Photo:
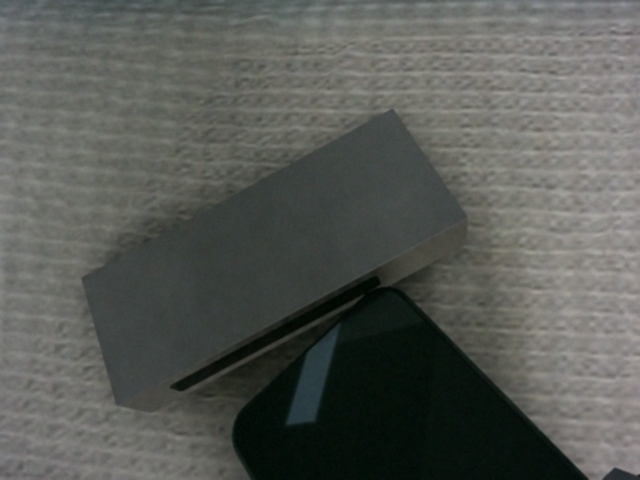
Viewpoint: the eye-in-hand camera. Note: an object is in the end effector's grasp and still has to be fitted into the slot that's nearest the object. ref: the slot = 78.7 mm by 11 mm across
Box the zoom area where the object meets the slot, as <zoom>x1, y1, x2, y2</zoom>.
<zoom>80, 100, 460, 480</zoom>
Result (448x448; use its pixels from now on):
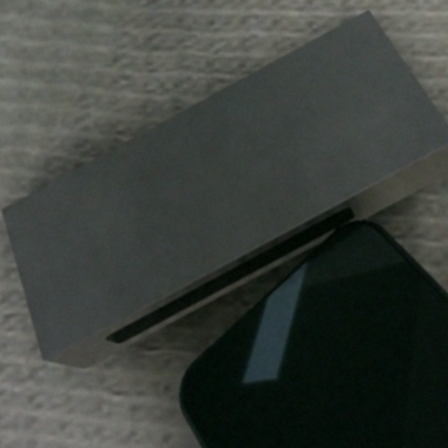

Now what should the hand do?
Tilt the object's rear end 11.0° to the left and 11.1° away from the viewer, pivoting on its leading end. Turn it 6.0° clockwise, as seen from its rear end. Shift the object 7 mm to the left and 4 mm toward the viewer. Then push it straight in.
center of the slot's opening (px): (231, 277)
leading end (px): (267, 297)
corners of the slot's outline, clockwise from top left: (102, 338), (350, 205), (355, 217), (119, 344)
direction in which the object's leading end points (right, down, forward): [-0.56, -0.60, 0.57]
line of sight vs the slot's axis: 70.3°
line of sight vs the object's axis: 62.8°
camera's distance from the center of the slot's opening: 19.3 cm
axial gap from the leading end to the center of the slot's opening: 9 mm
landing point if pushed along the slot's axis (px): (255, 271)
